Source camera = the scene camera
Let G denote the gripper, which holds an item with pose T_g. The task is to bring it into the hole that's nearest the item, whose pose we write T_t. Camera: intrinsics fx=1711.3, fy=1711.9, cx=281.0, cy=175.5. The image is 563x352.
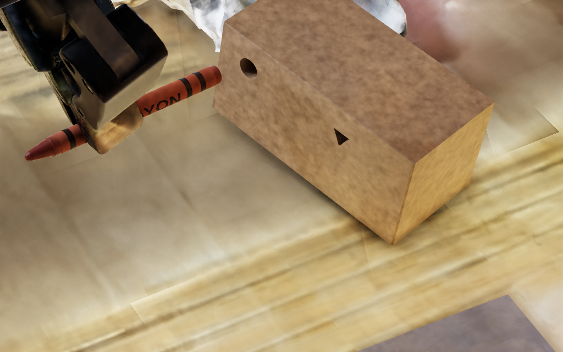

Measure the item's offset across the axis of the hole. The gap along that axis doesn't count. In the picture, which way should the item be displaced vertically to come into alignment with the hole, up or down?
Down

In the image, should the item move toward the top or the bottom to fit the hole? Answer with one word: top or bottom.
bottom

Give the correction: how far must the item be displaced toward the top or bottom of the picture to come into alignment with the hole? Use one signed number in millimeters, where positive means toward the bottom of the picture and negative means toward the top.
+5.2 mm

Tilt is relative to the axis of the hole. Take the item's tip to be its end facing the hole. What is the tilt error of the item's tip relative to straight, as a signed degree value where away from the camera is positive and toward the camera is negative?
-6°

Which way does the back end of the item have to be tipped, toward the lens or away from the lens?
Toward the lens

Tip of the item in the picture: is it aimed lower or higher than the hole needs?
lower

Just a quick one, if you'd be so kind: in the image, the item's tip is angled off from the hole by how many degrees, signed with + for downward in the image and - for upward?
+9°

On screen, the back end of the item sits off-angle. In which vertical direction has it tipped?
Up
